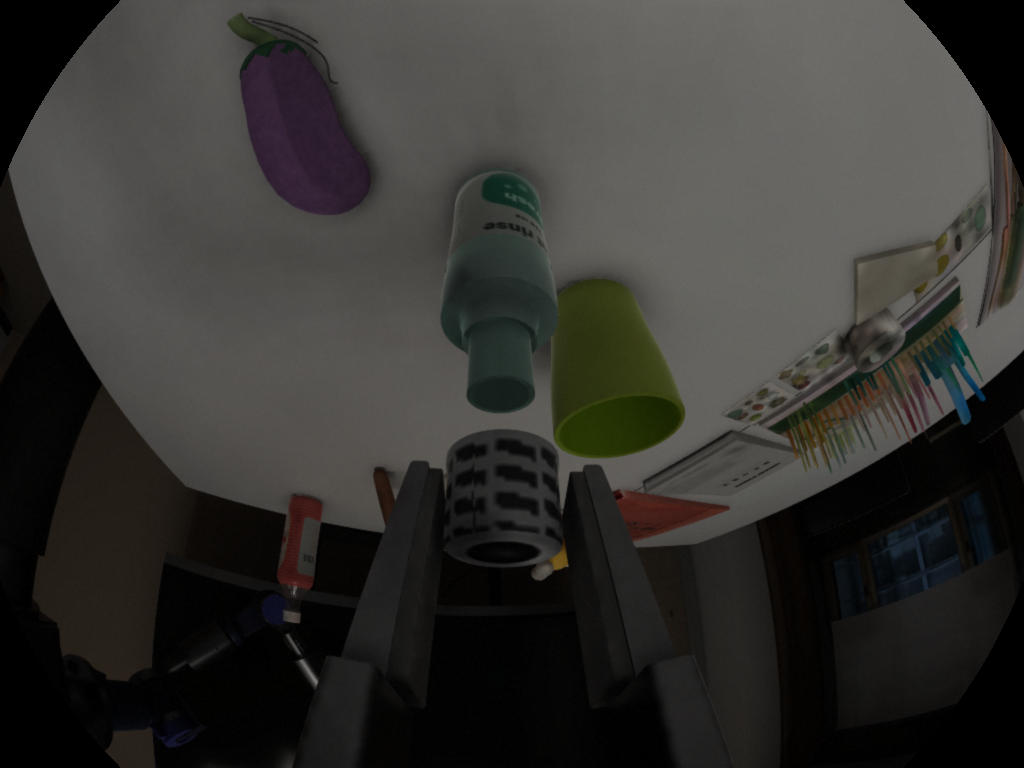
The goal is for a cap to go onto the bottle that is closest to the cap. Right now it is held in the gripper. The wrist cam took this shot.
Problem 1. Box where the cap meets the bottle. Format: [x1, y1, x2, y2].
[320, 250, 700, 630]
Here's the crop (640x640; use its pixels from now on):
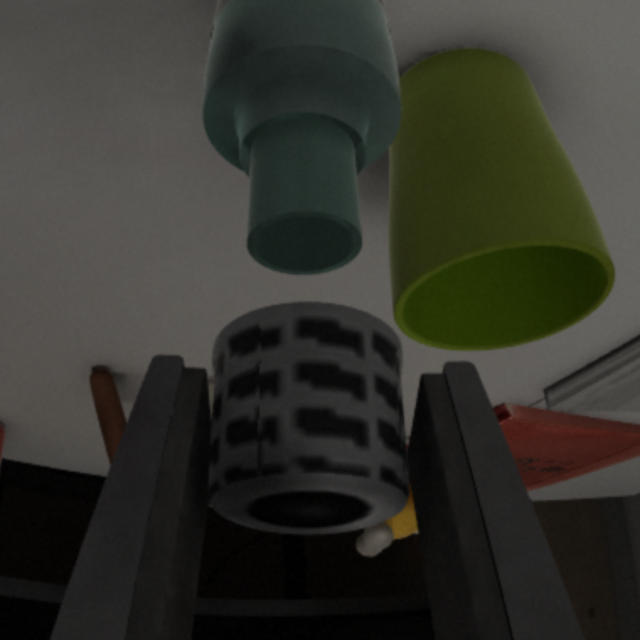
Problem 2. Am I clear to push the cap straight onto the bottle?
Not yet. Tilt the cap's tail end 8° away from the viewer, pivoting on its leading end. Shift the cap 6.8 mm away from the viewer. Then slide it straight on.
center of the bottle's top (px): (304, 245)
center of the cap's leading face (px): (307, 357)
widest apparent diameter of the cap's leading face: 189 px
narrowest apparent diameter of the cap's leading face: 100 px
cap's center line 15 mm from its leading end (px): (308, 452)
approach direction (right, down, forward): [-0.03, -0.82, 0.58]
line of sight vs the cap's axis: 58°
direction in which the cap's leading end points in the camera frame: [-0.02, -0.72, 0.69]
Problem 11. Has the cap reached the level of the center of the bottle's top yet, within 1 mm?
no
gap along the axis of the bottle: 24.0 mm
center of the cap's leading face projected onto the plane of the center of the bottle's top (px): (304, 222)
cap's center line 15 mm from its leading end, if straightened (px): (310, 457)
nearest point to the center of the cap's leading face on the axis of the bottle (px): (307, 375)
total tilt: 8°
